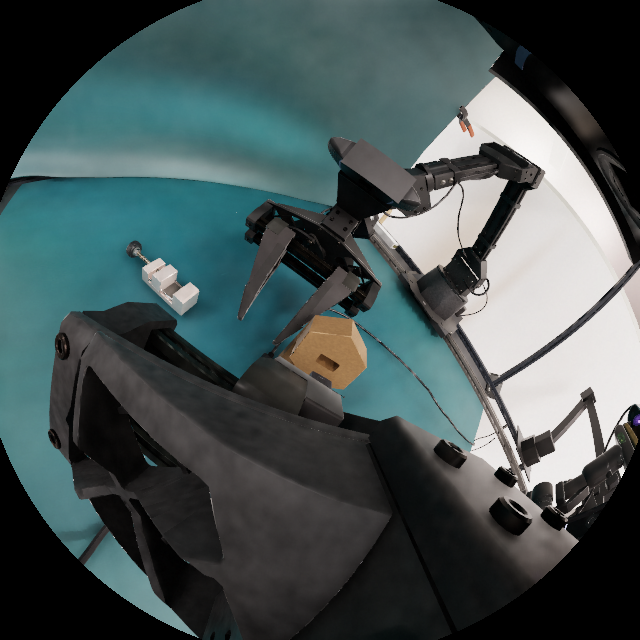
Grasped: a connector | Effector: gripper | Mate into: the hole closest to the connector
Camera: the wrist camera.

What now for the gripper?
Tilt the connector's tail end 3° left and 8° away from the camera, pivoting on its leading end. Move the connector 3.3 mm right. Then guide it straight in.
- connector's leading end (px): [319, 379]
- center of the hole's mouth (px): [327, 363]
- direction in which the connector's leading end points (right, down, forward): [0.08, -0.35, 0.93]
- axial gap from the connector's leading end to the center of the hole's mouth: 21.5 mm
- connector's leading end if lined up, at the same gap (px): [323, 381]
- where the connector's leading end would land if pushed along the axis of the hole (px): [323, 362]
